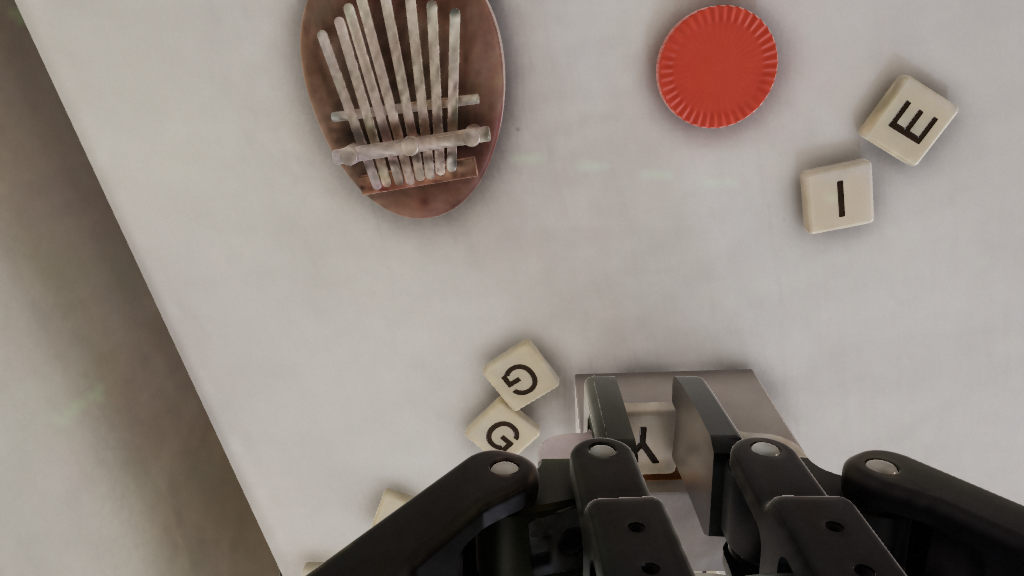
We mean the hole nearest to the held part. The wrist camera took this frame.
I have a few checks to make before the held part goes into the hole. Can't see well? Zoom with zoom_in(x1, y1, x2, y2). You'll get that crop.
zoom_in(560, 380, 740, 560)
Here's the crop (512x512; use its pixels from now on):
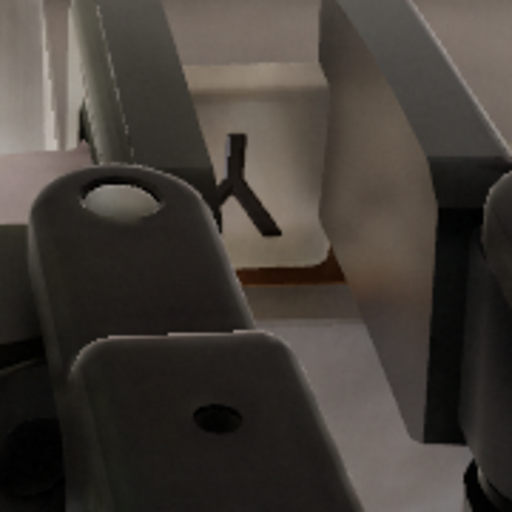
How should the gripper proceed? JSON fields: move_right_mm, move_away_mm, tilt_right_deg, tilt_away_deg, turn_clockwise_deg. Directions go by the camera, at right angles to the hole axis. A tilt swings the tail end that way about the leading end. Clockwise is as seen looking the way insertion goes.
{"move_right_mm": 4.0, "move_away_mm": 1.8, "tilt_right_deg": -3, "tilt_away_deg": 2, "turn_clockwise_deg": 5}
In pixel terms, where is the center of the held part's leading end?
(218,258)
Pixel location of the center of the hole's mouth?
(263,264)
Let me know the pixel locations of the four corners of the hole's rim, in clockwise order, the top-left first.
(148,247), (370,242), (384,282), (154,286)
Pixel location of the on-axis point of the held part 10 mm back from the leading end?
(225,165)
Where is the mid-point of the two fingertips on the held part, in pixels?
(228,97)
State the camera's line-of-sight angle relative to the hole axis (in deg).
54
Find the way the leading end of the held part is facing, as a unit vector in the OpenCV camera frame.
[0.01, 0.92, 0.39]
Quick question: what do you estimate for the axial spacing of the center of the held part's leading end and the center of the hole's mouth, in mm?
1.6
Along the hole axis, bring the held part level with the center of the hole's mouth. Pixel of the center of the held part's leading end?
(218,273)
